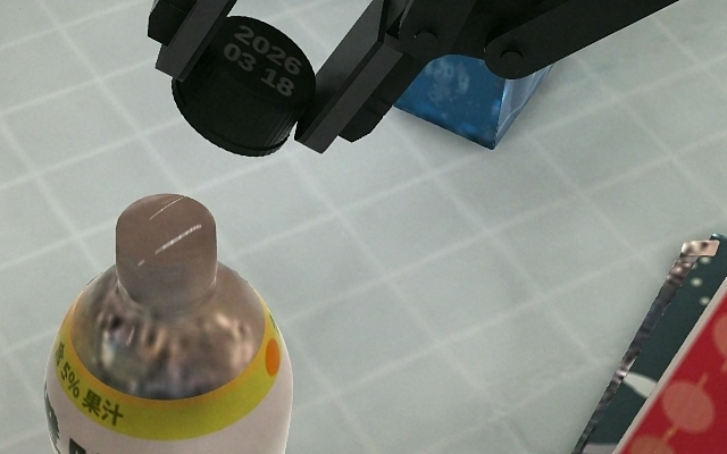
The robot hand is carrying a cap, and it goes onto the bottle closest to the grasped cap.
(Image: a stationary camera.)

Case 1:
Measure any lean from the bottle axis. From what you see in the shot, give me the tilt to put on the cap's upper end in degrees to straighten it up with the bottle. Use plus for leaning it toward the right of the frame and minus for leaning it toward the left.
-27°
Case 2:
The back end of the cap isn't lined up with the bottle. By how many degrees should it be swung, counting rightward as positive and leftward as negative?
-27°
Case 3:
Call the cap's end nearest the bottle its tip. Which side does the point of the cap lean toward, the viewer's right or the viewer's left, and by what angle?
The viewer's left, 27°
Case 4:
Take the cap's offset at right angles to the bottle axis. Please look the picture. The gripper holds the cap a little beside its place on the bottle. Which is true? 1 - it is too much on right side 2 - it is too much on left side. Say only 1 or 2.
1
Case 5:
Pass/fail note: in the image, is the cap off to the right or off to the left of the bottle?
Off to the right
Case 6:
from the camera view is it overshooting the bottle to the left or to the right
to the right
